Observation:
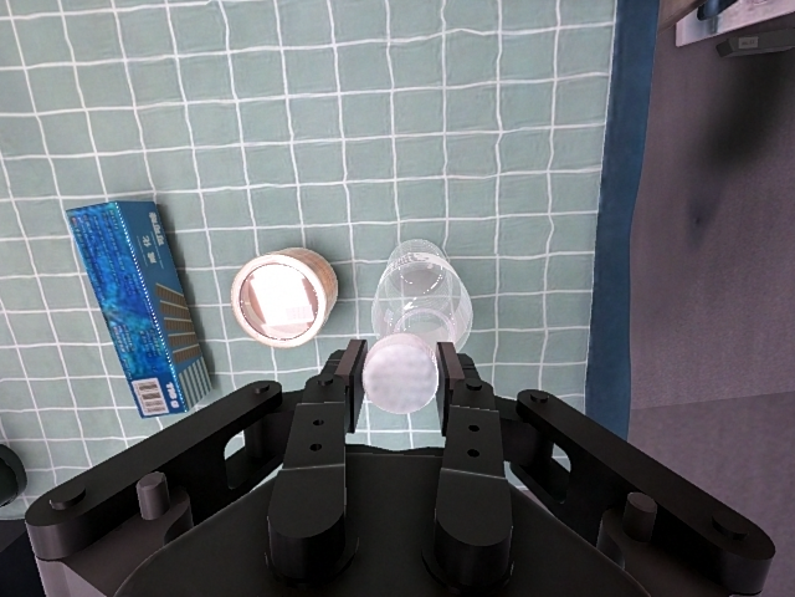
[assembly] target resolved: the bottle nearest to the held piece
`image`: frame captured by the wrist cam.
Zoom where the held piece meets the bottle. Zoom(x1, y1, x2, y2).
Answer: zoom(320, 260, 500, 440)
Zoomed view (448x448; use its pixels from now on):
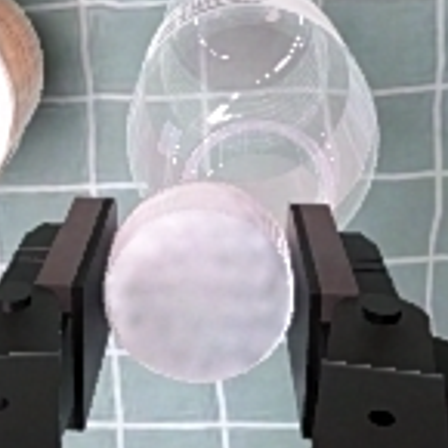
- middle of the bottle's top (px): (259, 220)
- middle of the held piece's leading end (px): (199, 263)
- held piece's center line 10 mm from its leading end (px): (198, 290)
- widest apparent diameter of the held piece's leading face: 179 px
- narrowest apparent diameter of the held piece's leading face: 163 px
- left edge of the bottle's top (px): (188, 221)
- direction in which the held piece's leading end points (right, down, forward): [0.02, -0.26, 0.97]
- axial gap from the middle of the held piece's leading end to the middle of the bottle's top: 14 mm
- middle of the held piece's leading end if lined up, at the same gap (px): (263, 252)
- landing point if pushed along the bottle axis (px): (201, 230)
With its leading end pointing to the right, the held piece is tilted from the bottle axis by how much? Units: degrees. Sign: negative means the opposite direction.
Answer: -0.5
